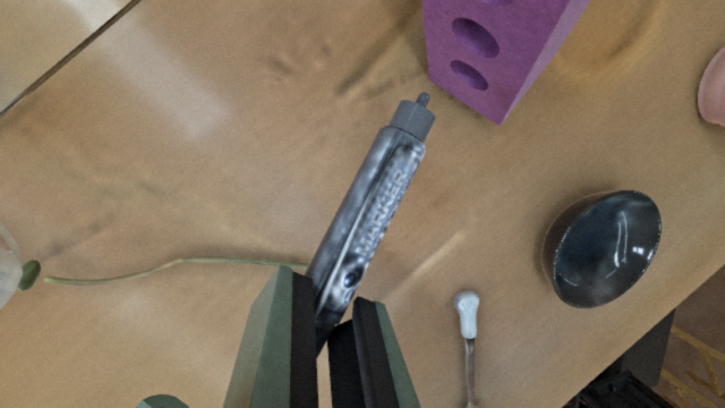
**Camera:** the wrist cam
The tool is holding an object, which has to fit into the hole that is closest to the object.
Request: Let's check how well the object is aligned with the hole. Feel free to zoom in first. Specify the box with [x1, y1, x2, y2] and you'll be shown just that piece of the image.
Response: [280, 0, 620, 340]
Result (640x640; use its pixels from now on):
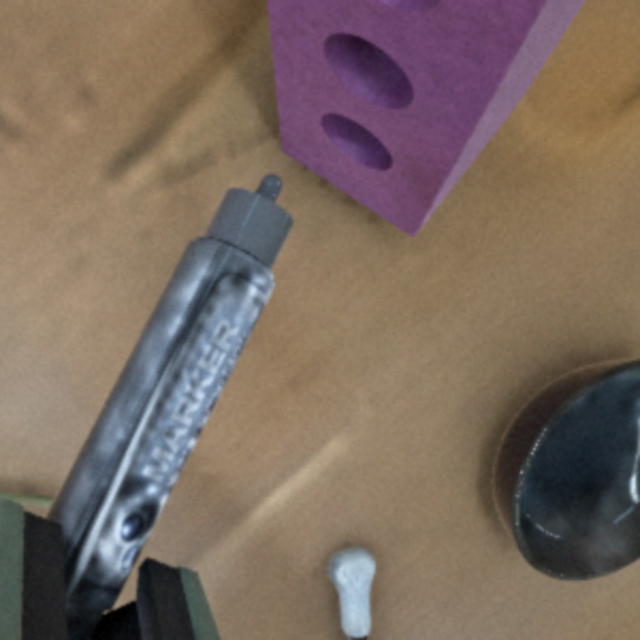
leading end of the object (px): (276, 175)
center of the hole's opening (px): (367, 72)
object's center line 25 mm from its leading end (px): (218, 289)
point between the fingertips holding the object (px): (76, 586)
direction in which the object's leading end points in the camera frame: [0.45, -0.89, 0.03]
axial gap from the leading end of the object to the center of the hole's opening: 28.0 mm
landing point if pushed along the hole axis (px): (366, 54)
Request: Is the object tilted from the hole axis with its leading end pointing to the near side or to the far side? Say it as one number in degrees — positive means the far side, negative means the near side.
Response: 7
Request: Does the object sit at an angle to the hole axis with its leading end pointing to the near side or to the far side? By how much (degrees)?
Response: far side, 7°
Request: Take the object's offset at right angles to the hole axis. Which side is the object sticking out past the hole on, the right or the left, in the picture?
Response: left
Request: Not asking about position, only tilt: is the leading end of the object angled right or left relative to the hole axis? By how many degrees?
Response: left, 10°
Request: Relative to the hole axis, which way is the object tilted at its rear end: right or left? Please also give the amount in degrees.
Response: right, 10°
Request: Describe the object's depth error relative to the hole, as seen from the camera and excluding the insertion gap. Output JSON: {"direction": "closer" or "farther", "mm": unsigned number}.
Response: {"direction": "closer", "mm": 5.7}
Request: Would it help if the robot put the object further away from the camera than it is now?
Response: Yes
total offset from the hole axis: 6.1 mm
